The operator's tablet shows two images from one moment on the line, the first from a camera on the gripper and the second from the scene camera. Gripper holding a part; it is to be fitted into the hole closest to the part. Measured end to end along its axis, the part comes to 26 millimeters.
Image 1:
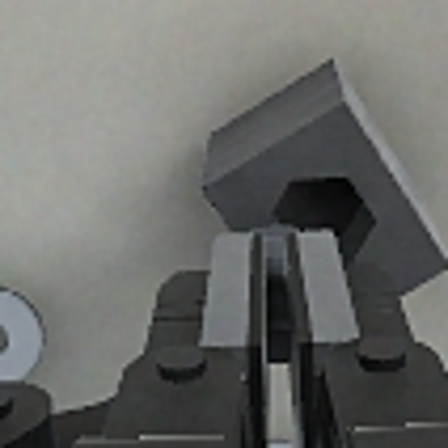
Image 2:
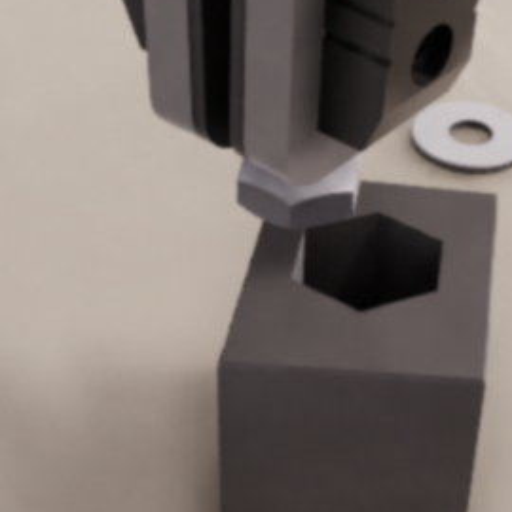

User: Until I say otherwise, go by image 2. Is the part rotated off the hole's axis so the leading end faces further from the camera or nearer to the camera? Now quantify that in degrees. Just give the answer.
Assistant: further, 1°
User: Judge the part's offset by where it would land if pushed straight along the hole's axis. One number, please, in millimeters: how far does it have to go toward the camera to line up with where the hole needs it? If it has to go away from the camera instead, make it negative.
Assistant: +1.9 mm
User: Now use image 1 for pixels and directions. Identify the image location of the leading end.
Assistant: (274, 262)
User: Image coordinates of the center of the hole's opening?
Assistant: (320, 224)
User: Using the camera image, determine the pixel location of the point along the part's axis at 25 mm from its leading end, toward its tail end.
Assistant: (278, 340)
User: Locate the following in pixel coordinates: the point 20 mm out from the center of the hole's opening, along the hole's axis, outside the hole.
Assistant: (327, 274)
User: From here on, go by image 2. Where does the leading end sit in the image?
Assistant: (300, 193)
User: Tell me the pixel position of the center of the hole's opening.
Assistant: (369, 259)
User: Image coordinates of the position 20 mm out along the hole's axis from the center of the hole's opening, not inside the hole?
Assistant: (379, 111)
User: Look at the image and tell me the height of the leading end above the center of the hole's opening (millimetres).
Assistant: 7.5 mm
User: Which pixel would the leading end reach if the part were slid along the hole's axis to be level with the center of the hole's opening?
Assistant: (299, 246)
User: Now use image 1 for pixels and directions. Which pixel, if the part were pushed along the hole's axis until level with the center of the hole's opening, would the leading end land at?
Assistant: (274, 244)
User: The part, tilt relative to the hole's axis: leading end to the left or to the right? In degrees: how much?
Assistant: 0°
